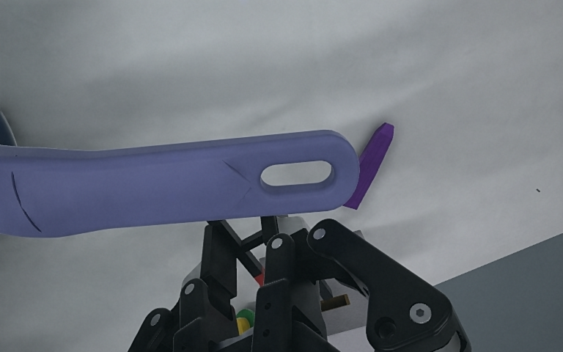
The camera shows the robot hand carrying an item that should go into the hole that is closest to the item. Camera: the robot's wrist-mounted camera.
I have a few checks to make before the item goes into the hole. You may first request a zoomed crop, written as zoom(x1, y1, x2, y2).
zoom(190, 142, 400, 352)
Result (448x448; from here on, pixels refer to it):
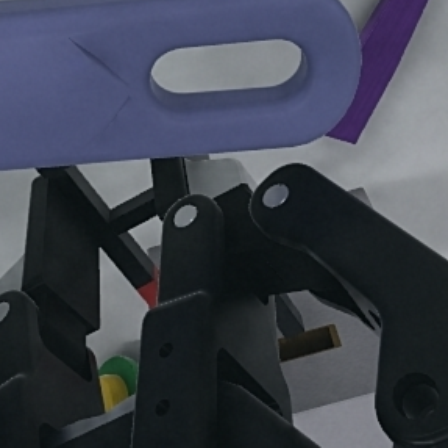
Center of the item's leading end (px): (254, 345)
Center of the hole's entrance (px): (277, 351)
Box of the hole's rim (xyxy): [223, 326, 334, 376]
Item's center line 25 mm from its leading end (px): (211, 289)
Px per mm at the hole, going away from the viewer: 2.8
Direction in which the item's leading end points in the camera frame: [0.51, 0.77, 0.38]
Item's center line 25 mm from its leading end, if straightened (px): (232, 284)
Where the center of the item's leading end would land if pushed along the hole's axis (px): (259, 358)
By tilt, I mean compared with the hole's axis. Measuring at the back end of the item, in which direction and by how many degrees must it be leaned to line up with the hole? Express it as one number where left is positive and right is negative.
-13.7°
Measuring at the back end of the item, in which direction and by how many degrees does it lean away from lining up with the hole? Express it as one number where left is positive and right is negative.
+13.7°
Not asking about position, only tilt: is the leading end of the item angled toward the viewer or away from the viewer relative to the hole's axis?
Toward
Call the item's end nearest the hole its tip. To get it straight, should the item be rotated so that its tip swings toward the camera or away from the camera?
Away from the camera
